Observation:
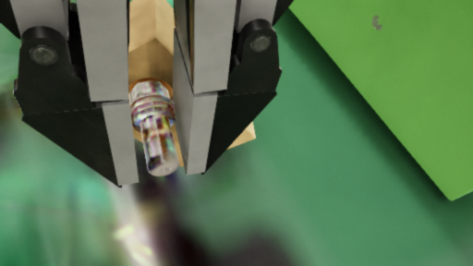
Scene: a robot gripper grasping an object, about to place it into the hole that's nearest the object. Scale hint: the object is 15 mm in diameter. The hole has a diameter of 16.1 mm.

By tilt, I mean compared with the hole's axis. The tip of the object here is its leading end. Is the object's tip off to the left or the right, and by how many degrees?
The left, 9°
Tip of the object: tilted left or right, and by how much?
Left by 9°
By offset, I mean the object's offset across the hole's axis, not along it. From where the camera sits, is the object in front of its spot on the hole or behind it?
in front
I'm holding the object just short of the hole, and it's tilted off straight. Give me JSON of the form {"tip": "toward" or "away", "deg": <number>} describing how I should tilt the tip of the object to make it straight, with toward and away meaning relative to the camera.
{"tip": "away", "deg": 2}
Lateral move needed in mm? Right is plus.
1 mm
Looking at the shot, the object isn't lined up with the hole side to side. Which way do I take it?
Right
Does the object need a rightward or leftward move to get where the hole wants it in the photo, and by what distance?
Rightward, 1 mm
